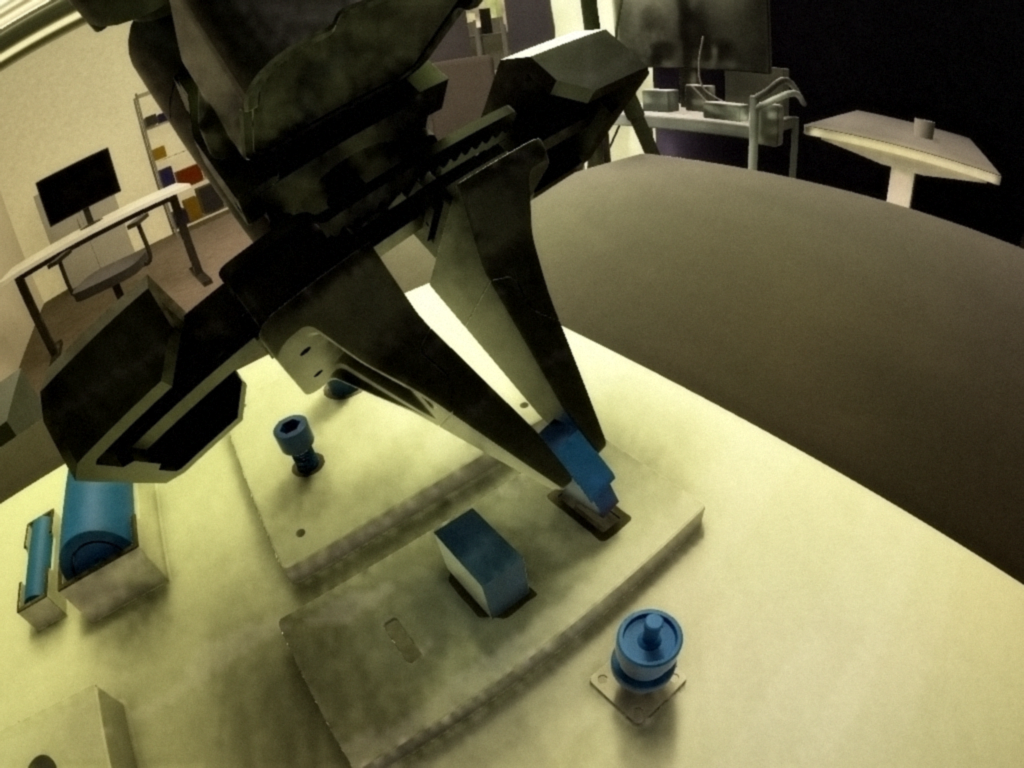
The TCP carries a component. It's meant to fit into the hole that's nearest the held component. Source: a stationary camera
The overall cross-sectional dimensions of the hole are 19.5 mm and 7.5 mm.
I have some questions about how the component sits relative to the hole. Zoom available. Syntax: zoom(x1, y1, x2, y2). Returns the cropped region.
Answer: zoom(510, 390, 700, 580)
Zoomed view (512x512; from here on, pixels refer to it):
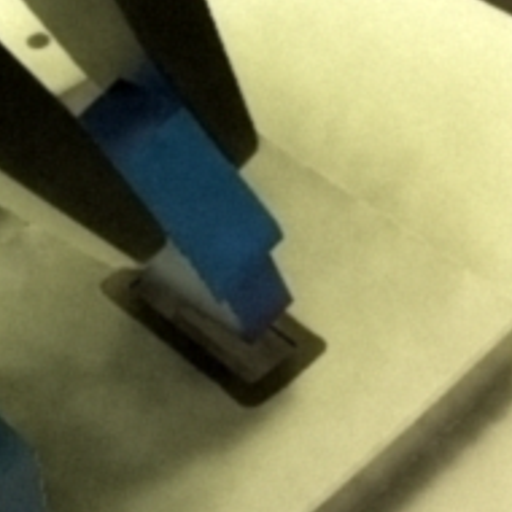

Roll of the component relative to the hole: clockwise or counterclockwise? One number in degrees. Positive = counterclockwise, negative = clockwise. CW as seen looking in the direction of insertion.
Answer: 0

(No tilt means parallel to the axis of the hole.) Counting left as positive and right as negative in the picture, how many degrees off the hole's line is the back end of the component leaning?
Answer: 20°

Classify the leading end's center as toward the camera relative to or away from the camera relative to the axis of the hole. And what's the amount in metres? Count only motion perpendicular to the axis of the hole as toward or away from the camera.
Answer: 0.001 m away
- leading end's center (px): [213, 289]
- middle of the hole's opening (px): [211, 315]
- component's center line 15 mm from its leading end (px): [161, 197]
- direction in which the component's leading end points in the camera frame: [0.44, 0.75, 0.50]
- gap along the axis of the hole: 0.004 m
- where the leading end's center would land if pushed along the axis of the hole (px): [213, 311]
